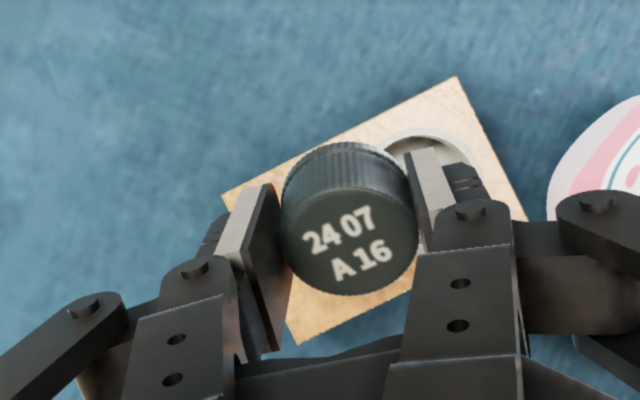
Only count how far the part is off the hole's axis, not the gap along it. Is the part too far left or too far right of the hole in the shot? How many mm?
Left, 21.9 mm

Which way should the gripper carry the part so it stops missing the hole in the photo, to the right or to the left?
It should carry it to the right.

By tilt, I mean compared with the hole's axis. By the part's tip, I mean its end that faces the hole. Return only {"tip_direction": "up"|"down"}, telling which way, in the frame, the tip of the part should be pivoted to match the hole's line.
{"tip_direction": "down"}

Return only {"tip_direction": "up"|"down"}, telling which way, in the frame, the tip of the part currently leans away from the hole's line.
{"tip_direction": "up"}

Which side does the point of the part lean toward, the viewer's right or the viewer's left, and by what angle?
The viewer's left, 2.0°

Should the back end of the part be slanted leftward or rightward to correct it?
It should be slanted leftward.
